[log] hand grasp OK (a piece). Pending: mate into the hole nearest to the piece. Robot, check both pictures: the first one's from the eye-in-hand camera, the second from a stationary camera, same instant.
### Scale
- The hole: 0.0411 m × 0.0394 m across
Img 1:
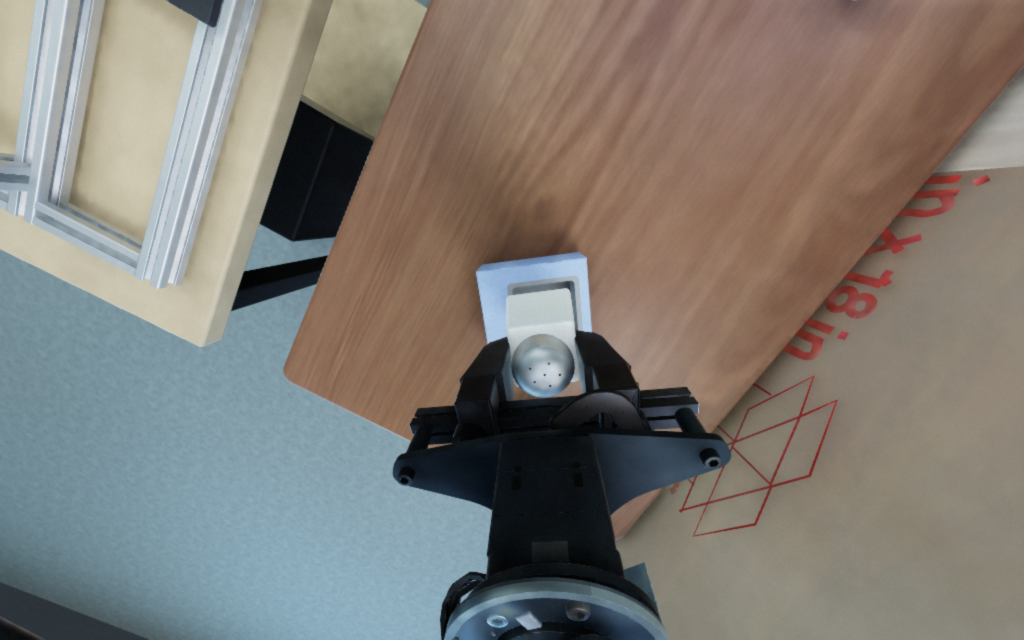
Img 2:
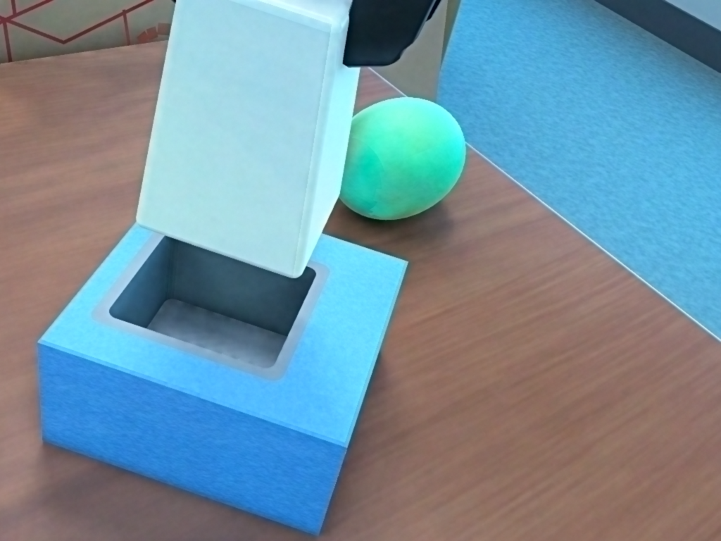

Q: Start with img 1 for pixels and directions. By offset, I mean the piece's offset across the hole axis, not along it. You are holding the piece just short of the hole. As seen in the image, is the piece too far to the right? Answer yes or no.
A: No
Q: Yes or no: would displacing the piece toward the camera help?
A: No
